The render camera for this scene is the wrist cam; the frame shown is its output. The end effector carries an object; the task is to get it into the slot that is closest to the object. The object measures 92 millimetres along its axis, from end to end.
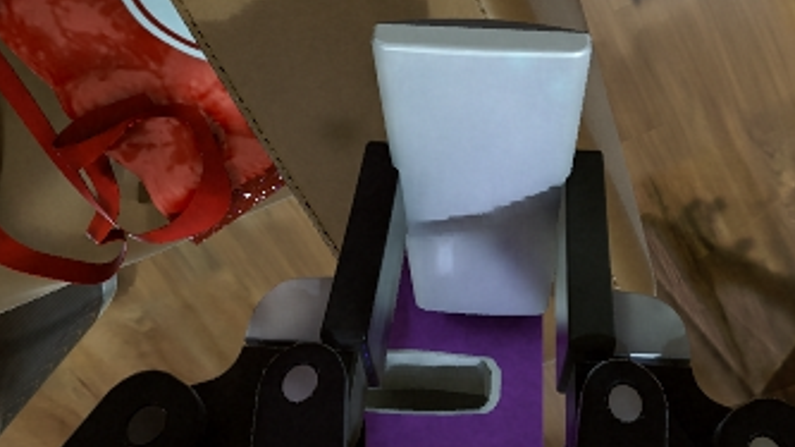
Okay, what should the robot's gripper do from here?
Move the object 19.2 mm left and 13.4 mm closer to the camera. Then slide it straight in.
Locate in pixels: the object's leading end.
(482, 300)
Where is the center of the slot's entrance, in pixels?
(411, 381)
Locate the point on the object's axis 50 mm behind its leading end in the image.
(481, 189)
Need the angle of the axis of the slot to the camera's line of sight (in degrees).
19 deg
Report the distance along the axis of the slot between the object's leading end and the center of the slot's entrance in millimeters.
5.5 mm
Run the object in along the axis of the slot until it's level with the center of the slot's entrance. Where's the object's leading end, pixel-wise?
(482, 310)
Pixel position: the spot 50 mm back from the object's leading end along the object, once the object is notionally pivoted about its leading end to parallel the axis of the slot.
(478, 188)
